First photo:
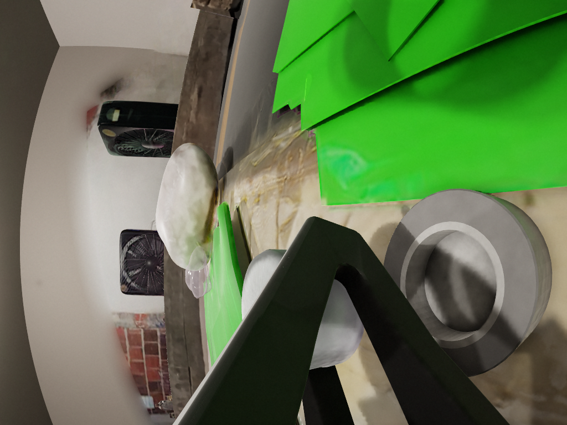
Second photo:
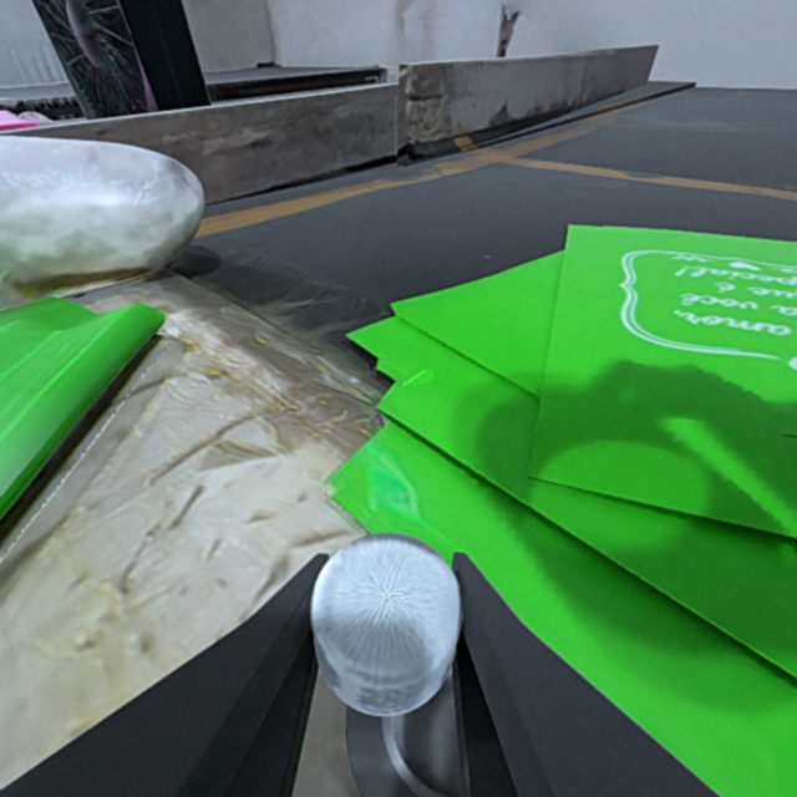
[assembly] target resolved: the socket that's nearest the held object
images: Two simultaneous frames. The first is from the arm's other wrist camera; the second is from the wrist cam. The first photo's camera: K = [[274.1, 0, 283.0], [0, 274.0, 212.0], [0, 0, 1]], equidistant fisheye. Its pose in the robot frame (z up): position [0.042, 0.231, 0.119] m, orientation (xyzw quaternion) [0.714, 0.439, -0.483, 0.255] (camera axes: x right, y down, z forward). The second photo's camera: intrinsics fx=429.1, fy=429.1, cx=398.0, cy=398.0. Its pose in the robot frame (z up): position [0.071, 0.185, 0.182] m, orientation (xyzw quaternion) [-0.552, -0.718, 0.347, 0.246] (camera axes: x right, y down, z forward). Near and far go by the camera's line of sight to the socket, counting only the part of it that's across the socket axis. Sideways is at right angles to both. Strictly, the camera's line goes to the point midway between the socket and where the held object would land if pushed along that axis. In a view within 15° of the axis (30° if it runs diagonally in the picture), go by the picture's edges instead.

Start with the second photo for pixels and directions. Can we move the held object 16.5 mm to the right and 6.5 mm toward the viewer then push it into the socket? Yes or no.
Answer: No. Swing the held object's rear end 4 degrees to the left, pivoting on its leading end. Then make that move, and slide it straight in.
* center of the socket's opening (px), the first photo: x=446, y=286
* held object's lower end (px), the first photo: x=324, y=307
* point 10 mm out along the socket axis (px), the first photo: x=426, y=291
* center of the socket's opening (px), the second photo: x=453, y=712
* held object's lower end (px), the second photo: x=385, y=632
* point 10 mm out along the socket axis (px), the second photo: x=455, y=700
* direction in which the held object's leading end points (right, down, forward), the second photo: [-0.03, 0.76, 0.65]
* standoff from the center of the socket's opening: 31.4 mm
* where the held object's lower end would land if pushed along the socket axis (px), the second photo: x=391, y=680
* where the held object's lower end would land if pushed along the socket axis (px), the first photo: x=402, y=294
